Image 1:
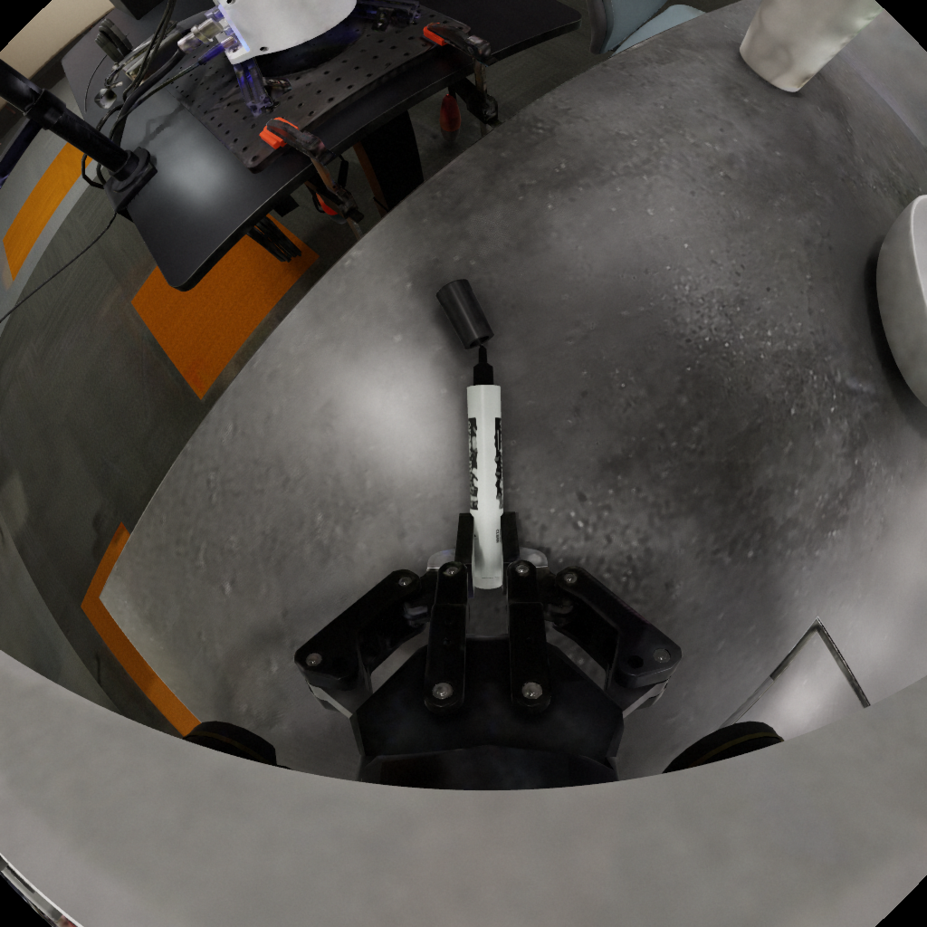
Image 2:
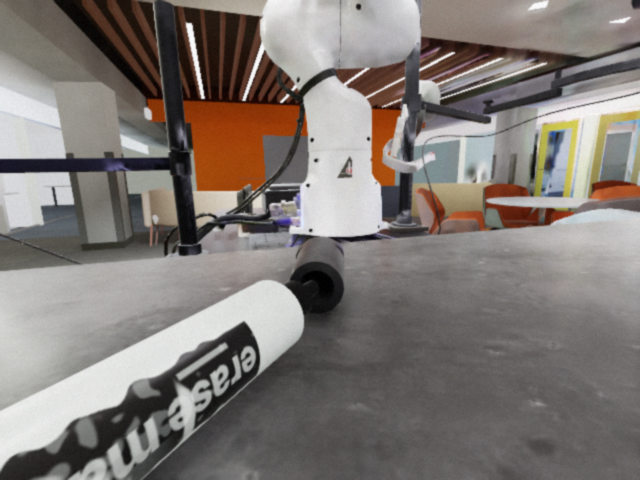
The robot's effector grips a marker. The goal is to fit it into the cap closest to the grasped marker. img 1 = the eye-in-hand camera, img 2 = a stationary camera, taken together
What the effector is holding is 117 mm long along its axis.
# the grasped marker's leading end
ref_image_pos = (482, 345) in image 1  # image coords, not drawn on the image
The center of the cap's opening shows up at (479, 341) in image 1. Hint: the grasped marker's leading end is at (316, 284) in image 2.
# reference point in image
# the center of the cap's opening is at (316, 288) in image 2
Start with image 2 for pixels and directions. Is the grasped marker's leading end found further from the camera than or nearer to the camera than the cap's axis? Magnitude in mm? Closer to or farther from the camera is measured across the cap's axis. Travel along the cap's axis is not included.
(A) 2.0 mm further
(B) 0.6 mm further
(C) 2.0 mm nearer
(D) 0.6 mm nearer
C
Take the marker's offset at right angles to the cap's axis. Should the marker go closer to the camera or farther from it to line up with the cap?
Farther
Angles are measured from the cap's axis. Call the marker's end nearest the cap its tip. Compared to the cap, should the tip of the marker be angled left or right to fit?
Left.
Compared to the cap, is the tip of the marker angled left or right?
Right.
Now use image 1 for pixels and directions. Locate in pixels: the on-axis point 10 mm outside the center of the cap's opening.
(488, 359)
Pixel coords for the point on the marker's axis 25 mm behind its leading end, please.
(483, 395)
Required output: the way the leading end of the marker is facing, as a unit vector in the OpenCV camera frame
[-0.02, -1.00, -0.03]
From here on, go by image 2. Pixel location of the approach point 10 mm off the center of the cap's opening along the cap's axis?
(313, 301)
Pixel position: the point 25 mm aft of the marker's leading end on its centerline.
(262, 321)
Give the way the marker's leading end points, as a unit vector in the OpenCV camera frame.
[0.46, -0.20, 0.87]
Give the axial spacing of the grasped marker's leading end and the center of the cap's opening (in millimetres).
2.8
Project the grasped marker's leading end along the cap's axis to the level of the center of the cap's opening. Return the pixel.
(316, 281)
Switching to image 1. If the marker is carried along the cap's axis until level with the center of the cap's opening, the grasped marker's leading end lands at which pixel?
(479, 340)
